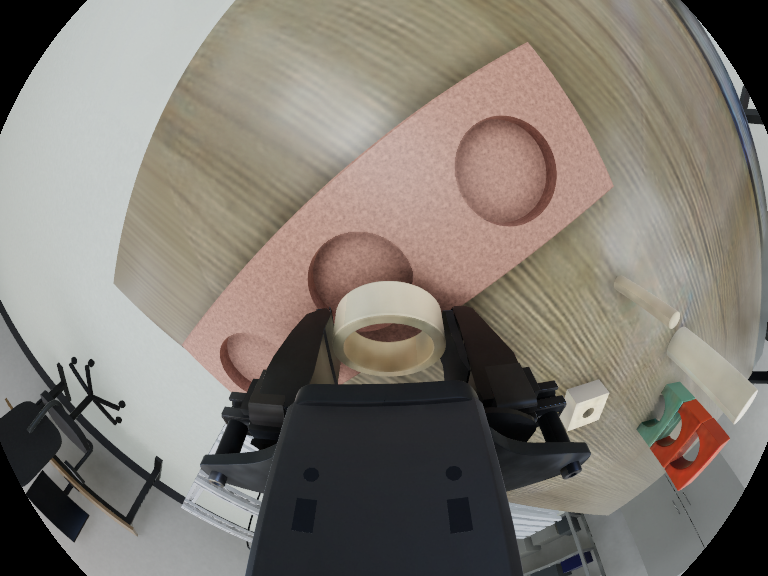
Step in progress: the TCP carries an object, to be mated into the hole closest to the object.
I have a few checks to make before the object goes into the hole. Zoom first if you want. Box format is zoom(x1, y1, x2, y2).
zoom(280, 170, 560, 450)
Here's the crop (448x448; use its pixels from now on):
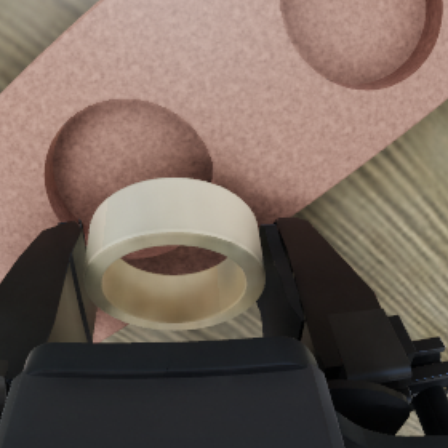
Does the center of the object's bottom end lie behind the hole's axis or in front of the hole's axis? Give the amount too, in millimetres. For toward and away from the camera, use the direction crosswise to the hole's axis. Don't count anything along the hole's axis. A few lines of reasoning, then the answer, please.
Leading end at (174, 236), hole at (128, 184)
Gap along the axis ≈ 11.7 mm
Pushed straight in, it lands at (174, 215)
Its miss has a component of 24.6 px away from the viewer
Scale that way ≈ 3.51 px/mm
Offset = 24.6 / 3.51 = 7.0 mm
=> Behind, 7.0 mm
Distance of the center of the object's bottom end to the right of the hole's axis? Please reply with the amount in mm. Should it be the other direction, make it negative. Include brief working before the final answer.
Leading end at (174, 236), hole at (128, 184)
Gap along the axis ≈ 11.7 mm
Pushed straight in, it lands at (174, 215)
Its miss has a component of 50.6 px to the right
Scale that way ≈ 3.85 px/mm
Offset = 50.6 / 3.85 = 13.1 mm
=> 13.1
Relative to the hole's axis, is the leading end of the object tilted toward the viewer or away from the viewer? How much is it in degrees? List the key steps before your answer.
Leading end at (174, 236)
10 mm back along its center line: (174, 271)
If it were straight, that would be at (173, 258)
The difference has a component of 14.2 px away from the viewer
At about 3.78 px/mm, that's 14.2 / 3.78 = 3.8 mm
Its rear end leans asin(3.8 / 10) = 22° that way, so its leading end points toward the viewer
=> Toward, 22°
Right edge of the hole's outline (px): (214, 196)
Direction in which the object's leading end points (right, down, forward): [0.00, -0.71, 0.70]
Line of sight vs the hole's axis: 23°
